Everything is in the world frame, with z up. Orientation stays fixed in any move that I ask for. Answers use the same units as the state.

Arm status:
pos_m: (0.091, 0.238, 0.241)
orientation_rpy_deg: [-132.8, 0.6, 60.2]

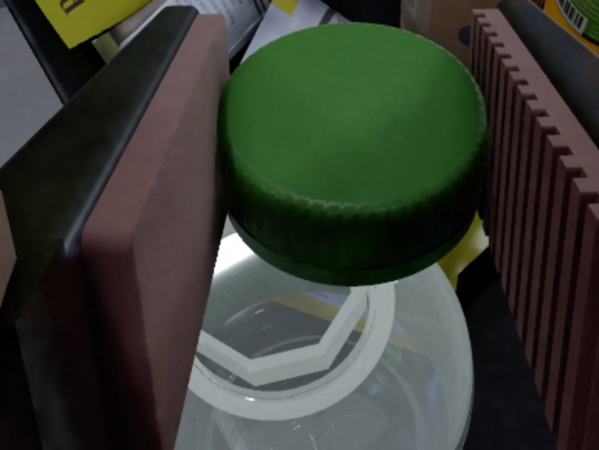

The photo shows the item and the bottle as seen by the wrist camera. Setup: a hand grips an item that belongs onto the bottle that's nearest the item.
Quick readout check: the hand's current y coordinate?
0.238
